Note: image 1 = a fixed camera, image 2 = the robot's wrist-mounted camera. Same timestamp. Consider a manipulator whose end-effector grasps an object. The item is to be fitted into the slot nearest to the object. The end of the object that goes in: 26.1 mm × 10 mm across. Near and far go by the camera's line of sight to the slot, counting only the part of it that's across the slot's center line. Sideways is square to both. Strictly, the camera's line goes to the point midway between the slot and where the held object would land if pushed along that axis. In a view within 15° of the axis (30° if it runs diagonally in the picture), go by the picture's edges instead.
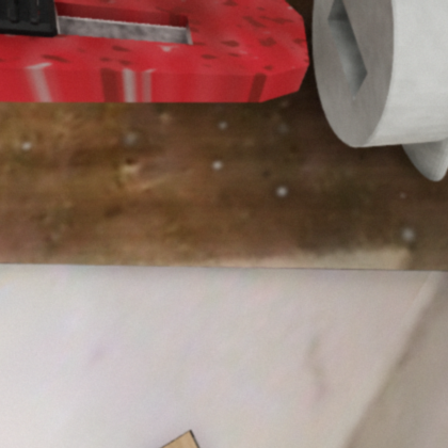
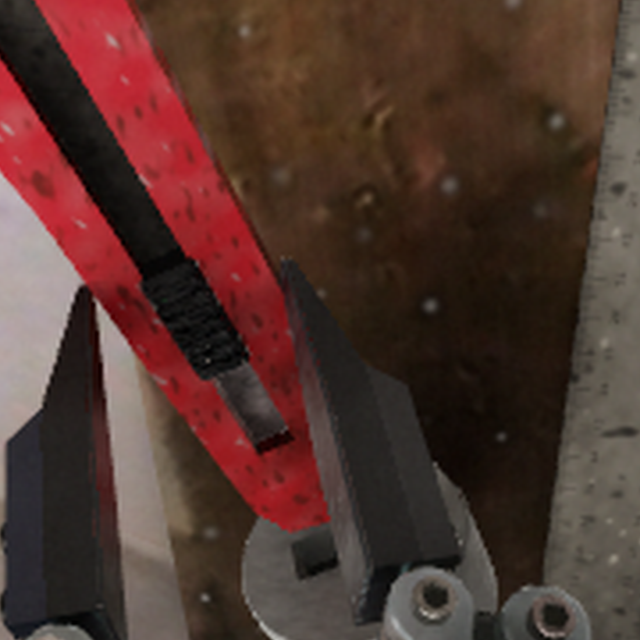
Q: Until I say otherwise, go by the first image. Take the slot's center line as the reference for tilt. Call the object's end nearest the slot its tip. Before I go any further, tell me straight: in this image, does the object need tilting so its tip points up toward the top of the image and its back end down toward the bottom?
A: Yes

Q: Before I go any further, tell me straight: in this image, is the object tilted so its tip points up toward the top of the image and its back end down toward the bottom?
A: No

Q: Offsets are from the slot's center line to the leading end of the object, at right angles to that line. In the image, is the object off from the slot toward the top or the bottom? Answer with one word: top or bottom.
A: bottom

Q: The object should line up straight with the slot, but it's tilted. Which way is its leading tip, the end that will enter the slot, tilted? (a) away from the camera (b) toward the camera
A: a

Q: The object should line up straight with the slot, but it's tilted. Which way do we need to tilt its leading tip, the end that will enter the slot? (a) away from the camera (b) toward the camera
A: b

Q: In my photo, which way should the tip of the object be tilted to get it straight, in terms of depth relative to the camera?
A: Toward the camera

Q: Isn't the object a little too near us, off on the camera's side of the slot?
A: No
